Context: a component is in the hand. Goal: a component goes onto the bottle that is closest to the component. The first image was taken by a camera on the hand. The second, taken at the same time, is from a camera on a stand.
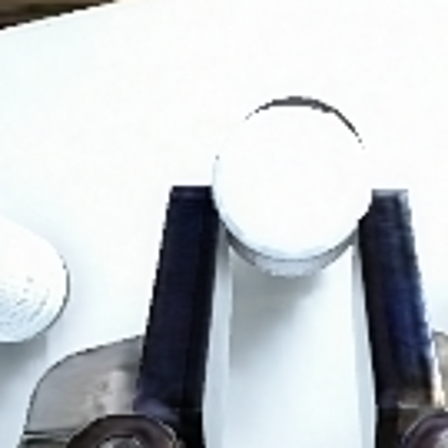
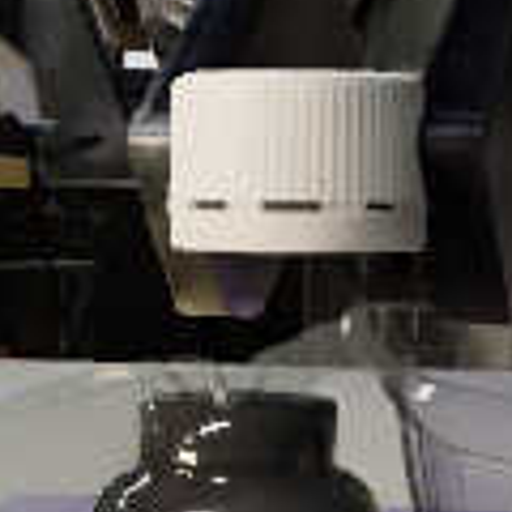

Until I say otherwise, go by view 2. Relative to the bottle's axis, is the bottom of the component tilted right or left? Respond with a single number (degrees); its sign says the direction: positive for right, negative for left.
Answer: 0
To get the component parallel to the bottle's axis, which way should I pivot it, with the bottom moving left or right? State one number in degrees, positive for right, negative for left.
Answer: 0
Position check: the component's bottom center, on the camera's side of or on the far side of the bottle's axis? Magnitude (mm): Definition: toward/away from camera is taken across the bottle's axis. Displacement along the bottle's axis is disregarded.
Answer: 9.4 mm to the far side
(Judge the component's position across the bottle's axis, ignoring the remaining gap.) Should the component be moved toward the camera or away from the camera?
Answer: toward the camera
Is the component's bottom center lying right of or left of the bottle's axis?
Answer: Right
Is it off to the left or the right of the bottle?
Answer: right
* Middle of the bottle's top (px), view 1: [297, 149]
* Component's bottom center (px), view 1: [290, 201]
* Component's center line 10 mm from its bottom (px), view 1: [291, 187]
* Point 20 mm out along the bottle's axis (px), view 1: [298, 114]
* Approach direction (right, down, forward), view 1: [0.00, 0.26, 0.97]
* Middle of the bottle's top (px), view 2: [238, 400]
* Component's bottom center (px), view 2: [298, 247]
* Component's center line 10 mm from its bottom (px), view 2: [298, 124]
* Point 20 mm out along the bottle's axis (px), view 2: [238, 146]
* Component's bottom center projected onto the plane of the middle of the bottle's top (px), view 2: [297, 388]
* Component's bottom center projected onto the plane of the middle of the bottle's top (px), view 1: [290, 215]
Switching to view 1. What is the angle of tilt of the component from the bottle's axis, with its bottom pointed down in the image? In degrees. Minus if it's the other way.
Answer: 0
